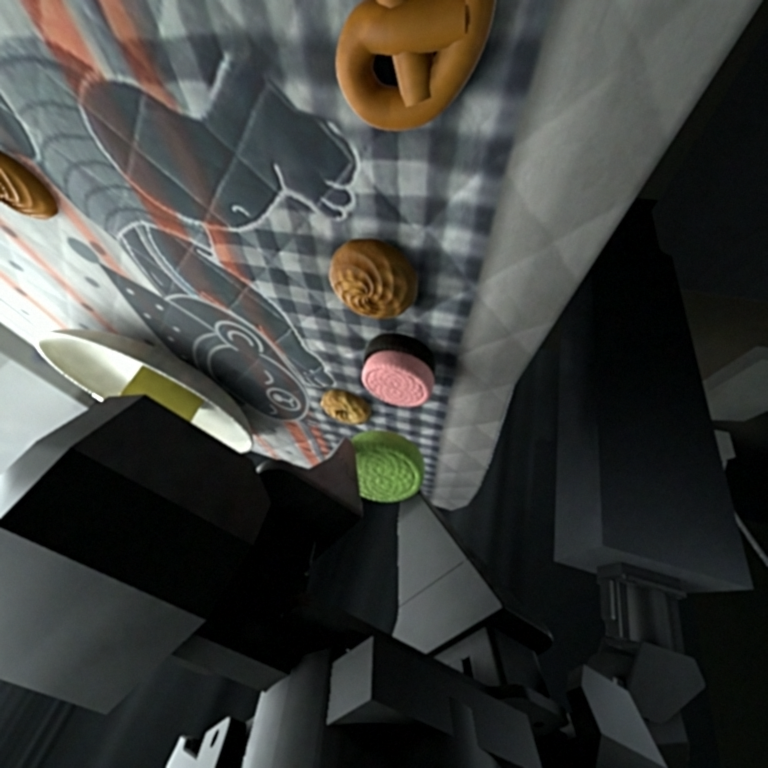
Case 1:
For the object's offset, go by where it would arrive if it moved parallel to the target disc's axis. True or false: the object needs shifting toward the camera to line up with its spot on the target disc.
True
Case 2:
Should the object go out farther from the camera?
No
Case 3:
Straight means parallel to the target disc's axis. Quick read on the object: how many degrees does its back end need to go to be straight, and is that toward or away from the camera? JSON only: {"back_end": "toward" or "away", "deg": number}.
{"back_end": "away", "deg": 23}
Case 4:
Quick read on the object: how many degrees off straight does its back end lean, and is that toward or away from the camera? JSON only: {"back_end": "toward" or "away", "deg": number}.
{"back_end": "toward", "deg": 23}
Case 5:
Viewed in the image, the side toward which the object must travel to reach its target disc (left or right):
Left
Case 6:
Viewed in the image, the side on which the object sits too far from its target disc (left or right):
Right
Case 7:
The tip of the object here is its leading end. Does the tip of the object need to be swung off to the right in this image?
Yes.
